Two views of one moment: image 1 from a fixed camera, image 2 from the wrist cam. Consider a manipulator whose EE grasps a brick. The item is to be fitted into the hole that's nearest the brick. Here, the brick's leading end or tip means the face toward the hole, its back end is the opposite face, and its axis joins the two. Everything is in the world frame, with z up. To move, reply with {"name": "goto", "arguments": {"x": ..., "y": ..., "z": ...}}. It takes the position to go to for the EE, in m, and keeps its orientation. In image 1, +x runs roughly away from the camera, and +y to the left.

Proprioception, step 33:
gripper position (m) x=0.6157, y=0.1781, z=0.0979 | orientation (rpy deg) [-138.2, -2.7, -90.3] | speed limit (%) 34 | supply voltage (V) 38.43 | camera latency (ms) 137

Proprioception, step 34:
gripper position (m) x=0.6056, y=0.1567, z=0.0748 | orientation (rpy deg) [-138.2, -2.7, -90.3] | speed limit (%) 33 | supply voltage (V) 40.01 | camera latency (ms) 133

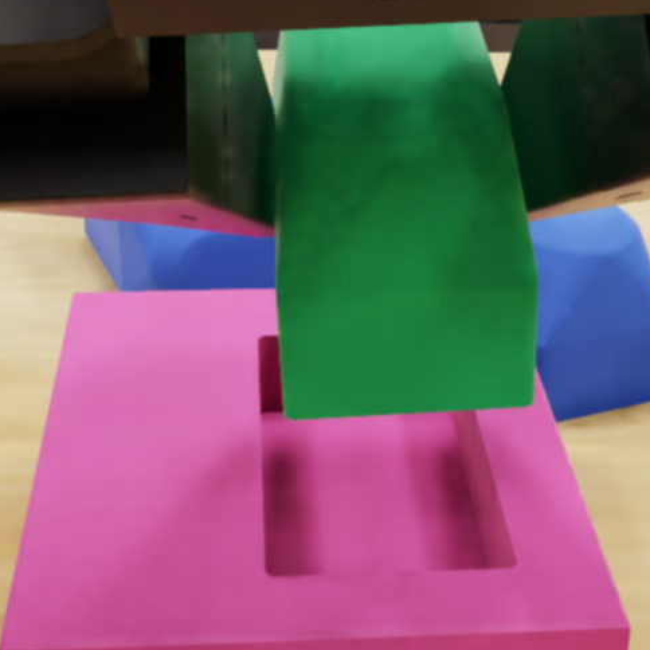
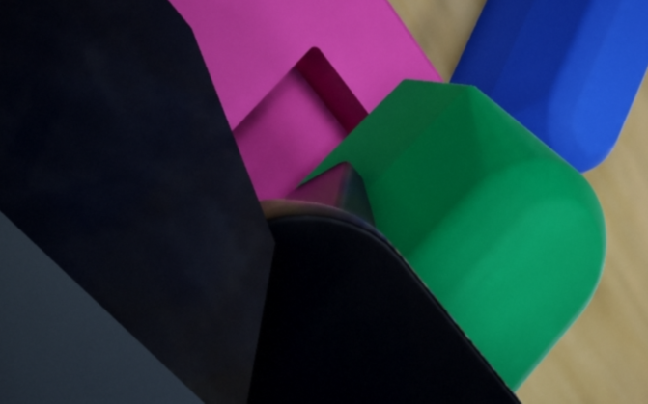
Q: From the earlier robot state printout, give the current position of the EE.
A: x=0.6056, y=0.1567, z=0.0748

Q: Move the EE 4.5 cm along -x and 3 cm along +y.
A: {"name": "goto", "arguments": {"x": 0.5606, "y": 0.1867, "z": 0.0748}}

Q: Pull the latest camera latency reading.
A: 133 ms
